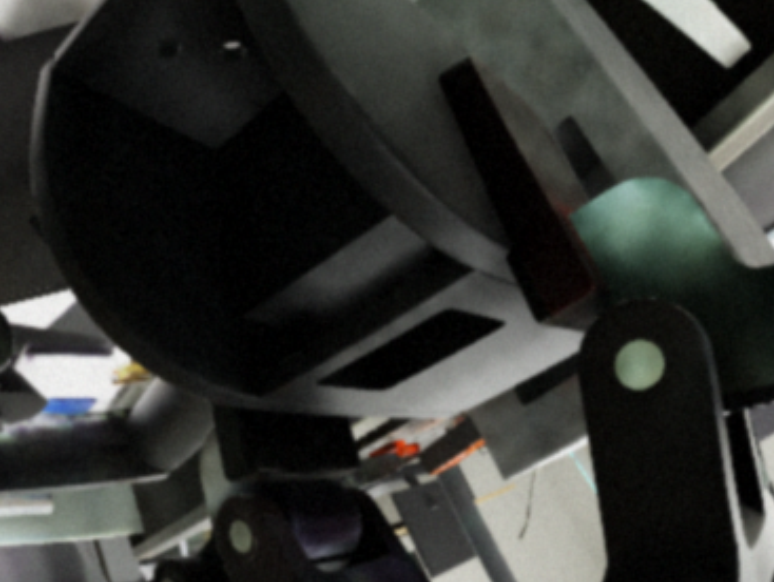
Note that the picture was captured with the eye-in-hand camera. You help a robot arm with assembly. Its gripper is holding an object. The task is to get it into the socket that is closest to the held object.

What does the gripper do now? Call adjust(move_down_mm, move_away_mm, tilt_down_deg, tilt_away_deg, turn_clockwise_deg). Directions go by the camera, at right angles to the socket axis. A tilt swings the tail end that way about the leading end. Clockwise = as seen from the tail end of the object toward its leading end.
adjust(-0.9, 1.0, 11, 8, -2)
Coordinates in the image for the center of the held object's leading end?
(498, 268)
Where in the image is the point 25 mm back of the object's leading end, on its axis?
(424, 238)
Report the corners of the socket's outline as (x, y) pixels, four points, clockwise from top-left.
(436, 237), (570, 113), (690, 293), (523, 407)
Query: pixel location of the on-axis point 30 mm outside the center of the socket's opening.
(458, 263)
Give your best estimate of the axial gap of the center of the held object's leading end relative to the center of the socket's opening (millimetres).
19.2
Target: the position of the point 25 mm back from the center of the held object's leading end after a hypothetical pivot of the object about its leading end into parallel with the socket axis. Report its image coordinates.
(406, 267)
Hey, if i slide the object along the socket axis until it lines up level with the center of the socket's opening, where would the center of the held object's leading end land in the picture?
(551, 267)
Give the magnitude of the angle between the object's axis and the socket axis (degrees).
14
